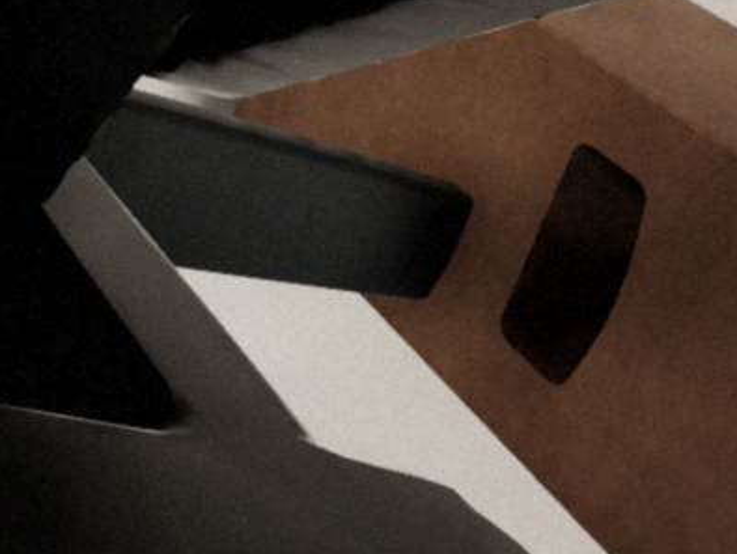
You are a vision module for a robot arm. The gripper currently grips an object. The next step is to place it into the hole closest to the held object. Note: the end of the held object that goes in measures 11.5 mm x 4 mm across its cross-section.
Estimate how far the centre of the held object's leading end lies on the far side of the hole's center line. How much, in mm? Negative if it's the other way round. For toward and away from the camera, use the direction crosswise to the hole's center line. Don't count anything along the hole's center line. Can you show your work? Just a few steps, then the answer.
Leading end at (448, 244), hole at (575, 267)
Gap along the axis ≈ 4.3 mm
Pushed straight in, it lands at (490, 251)
Its miss has a component of 85.8 px further from the camera
Scale that way ≈ 8.98 px/mm
Offset = 85.8 / 8.98 = 9.6 mm
Final answer: 9.6

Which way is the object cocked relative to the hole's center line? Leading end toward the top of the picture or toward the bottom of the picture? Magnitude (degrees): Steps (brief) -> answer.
Leading end at (448, 244)
20 mm back along its center line: (253, 203)
If it were straight, that would be at (240, 214)
The difference has a component of 12.5 px toward the top of the picture
At about 13.76 px/mm, that's 12.5 / 13.76 = 0.9 mm
Its back end leans asin(0.9 / 20) = 3° that way, so its leading end points toward the bottom of the picture
Final answer: down, 3°

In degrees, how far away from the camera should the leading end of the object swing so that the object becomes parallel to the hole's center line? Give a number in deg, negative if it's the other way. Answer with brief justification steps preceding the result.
If it were straight, the object would be seen about 50° from end-on
It's seen about 46° from end-on
Its back end leans 50 - 46 = 4° nearer to the camera, so its leading end points further from the camera
Final answer: -4
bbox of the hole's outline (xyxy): [501, 144, 645, 384]
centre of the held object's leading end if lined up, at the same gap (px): (532, 260)
